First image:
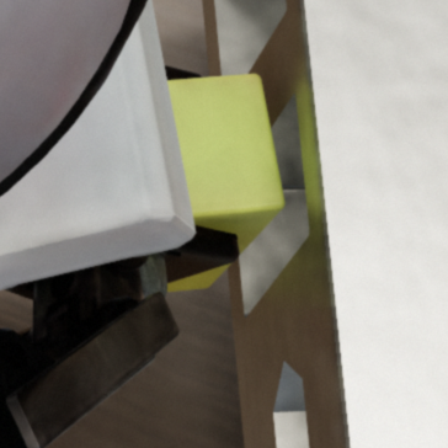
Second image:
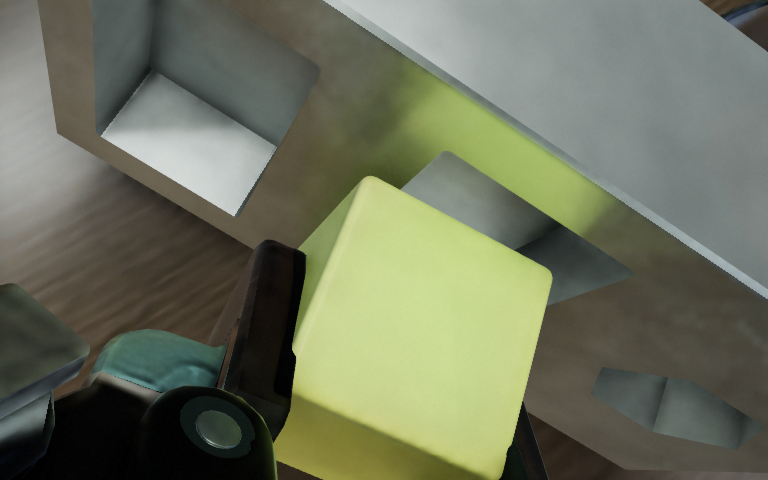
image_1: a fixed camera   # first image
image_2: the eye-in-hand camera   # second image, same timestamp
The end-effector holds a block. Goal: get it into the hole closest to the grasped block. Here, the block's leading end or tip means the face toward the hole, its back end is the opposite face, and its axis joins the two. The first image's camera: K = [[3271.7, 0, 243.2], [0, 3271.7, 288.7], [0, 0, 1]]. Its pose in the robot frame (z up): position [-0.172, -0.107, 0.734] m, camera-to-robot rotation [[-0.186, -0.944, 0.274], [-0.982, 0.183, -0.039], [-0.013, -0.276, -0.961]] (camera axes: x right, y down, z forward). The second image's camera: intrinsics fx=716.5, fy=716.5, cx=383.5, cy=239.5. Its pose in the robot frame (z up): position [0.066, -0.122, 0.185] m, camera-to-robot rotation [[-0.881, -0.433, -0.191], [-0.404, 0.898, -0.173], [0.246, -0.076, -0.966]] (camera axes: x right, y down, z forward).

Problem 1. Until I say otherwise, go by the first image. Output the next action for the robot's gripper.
Swing the block's back end 4.4 degrees toward the top of the picture and 4.4 degrees to the far side, pivoting on its leading end. Shift the block 5.6 mm toward the bottom of the picture and 7.7 mm to the near side. Then slide it straight in.
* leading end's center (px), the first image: [236, 184]
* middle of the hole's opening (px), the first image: [269, 209]
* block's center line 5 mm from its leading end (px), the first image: [213, 186]
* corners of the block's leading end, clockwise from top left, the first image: [261, 71], [287, 208], [212, 289], [188, 162]
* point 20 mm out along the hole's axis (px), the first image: [176, 211]
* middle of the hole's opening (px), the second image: [444, 269]
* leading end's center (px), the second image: [380, 279]
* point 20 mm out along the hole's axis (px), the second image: [394, 376]
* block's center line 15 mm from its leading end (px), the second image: [349, 361]
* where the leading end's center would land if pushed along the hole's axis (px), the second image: [393, 253]
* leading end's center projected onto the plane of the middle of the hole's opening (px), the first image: [260, 183]
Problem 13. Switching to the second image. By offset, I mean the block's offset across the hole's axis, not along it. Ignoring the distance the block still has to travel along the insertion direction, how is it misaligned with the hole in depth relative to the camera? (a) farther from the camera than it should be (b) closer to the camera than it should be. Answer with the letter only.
a
